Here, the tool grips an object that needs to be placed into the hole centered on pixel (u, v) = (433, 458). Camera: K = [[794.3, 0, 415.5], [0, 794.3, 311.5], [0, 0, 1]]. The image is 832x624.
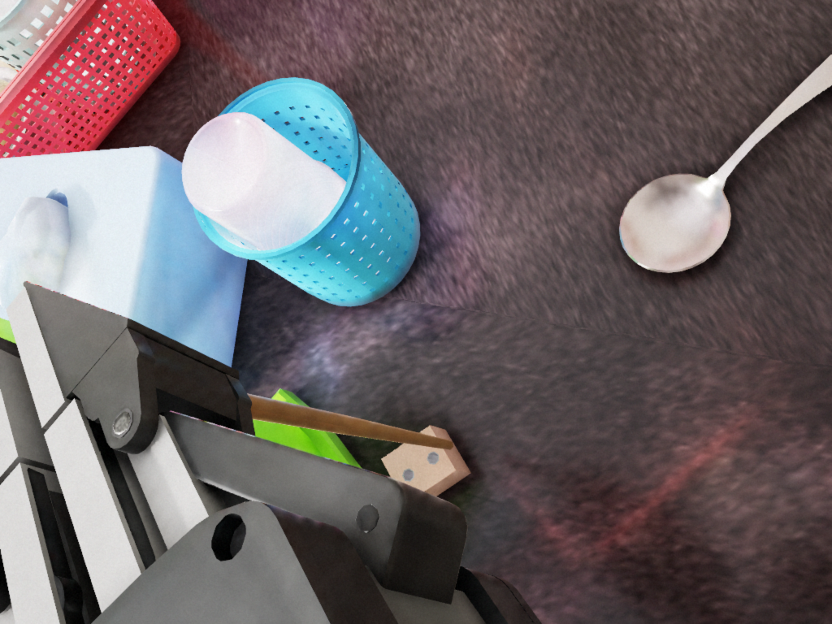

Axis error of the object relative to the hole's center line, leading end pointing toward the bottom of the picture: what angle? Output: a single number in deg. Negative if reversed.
-1
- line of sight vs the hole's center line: 21 degrees
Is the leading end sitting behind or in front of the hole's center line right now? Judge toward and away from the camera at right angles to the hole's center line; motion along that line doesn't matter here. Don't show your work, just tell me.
in front
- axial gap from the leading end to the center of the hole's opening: 25 mm
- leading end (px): (448, 445)
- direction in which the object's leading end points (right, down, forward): [0.37, 0.22, 0.90]
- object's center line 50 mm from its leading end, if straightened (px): (408, 435)
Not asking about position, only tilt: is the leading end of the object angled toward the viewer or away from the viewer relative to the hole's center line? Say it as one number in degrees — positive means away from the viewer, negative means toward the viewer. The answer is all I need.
0
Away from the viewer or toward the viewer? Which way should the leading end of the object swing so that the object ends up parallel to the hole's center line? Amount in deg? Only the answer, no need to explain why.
0 degrees
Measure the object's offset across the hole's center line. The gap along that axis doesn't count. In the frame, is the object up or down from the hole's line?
It's up from the line in the frame.
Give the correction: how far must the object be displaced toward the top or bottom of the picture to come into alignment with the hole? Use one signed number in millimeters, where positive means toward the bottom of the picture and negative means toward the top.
+8 mm
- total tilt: 1 degree
